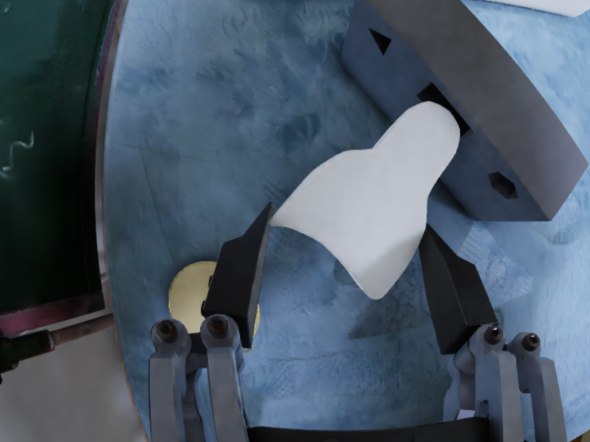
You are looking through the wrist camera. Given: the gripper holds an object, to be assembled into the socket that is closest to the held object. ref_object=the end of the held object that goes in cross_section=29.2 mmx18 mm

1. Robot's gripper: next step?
Tilt the object's tail end 8.4 degrees toward the top of the picture, pivoting on its leading end. Then slide it straight in.
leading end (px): [441, 115]
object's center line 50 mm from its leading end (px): [375, 196]
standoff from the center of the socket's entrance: 2.5 mm
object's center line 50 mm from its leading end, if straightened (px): [362, 184]
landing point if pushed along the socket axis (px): [444, 112]
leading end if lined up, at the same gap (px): [440, 115]
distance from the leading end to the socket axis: 0.4 mm
